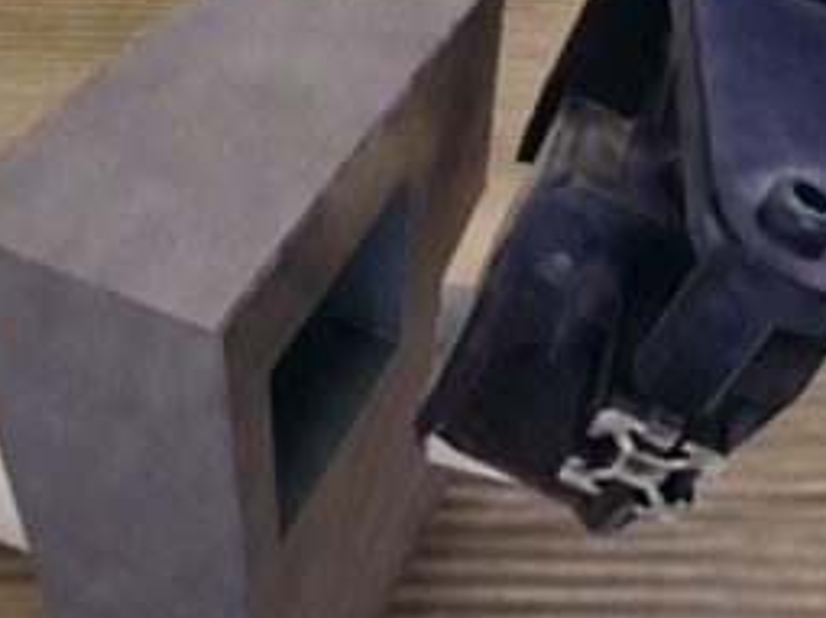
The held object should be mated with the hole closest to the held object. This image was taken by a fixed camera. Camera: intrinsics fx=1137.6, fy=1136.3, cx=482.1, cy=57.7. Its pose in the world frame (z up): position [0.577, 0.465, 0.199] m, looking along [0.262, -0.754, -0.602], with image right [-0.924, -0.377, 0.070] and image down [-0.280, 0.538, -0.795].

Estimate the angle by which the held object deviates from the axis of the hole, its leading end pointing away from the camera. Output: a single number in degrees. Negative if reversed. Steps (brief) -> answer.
If it were straight, the held object would be seen about 78° from end-on
It's seen about 81° from end-on
Its tail end leans 81 - 78 = 3° away from the camera, so its leading end points towards the camera
Final answer: -3
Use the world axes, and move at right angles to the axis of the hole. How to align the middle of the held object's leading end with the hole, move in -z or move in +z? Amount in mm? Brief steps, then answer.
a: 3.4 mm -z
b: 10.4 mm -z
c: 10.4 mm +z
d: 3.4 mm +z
Move down in the image ≈ 11.2 mm, along [0.00, 0.80, -0.60]
Move away from the camera ≈ -12.6 mm, along [0.00, -0.60, -0.80]
z: 11.2 × -0.6 + -12.6 × -0.8 = 3.4 mm
Final answer: d
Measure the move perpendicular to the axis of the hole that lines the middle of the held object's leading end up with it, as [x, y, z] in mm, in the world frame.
[0.0, 16.5, 3.3]
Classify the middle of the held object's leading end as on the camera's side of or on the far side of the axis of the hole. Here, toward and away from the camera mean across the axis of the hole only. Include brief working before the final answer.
Leading end at (464,300), hole at (345,355)
Gap along the axis ≈ 8.5 mm
Pushed straight in, it lands at (404,278)
Its miss has a component of 27.9 px away from the camera
Scale that way ≈ 2.22 px/mm
Offset = 27.9 / 2.22 = 12.6 mm
Final answer: far side
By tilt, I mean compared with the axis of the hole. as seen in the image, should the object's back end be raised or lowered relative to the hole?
it should be lowered.
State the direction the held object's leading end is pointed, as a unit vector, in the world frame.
[0.99, 0.13, -0.03]
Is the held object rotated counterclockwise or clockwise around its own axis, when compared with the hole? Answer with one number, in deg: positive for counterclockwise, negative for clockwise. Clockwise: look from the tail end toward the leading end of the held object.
-11
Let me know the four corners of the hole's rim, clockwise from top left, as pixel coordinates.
(408,173), (401,342), (279,545), (268,373)
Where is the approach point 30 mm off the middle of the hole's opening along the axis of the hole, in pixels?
(585,449)
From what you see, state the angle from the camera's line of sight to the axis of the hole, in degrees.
73
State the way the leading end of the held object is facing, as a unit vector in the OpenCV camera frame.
[-0.97, -0.18, 0.18]
